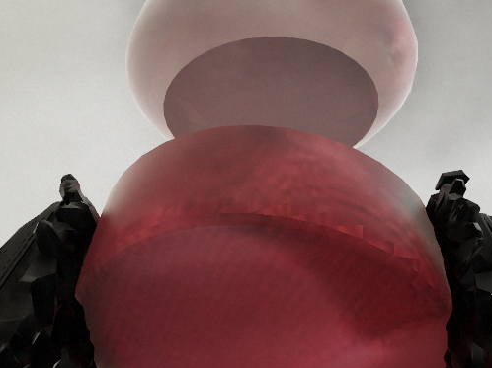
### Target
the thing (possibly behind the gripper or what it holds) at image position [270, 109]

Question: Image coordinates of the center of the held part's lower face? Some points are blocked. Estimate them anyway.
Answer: x=267, y=250

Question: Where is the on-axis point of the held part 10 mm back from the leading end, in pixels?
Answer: x=260, y=320

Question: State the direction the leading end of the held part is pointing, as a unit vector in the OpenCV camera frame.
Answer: [0.10, -0.66, 0.74]

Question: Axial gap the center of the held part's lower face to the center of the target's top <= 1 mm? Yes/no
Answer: No

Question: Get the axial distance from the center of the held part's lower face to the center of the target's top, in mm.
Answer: 26.7 mm

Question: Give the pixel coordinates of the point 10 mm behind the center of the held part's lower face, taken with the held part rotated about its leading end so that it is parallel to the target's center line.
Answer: x=267, y=323

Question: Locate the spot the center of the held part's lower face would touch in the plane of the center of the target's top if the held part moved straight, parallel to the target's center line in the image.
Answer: x=266, y=113

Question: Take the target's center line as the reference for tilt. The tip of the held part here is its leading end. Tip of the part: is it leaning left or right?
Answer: Right.

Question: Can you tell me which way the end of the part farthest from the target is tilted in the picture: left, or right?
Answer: Left

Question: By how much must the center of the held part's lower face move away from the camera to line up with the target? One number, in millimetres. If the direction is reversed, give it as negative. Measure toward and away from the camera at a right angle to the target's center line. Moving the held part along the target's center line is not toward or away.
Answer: -0.5

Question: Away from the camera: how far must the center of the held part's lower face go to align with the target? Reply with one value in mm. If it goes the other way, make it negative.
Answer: -0.5

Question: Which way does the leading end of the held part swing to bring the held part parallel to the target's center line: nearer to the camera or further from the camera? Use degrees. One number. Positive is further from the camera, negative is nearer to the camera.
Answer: -2

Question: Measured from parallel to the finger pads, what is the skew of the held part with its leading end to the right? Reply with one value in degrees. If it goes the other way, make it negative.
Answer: 1
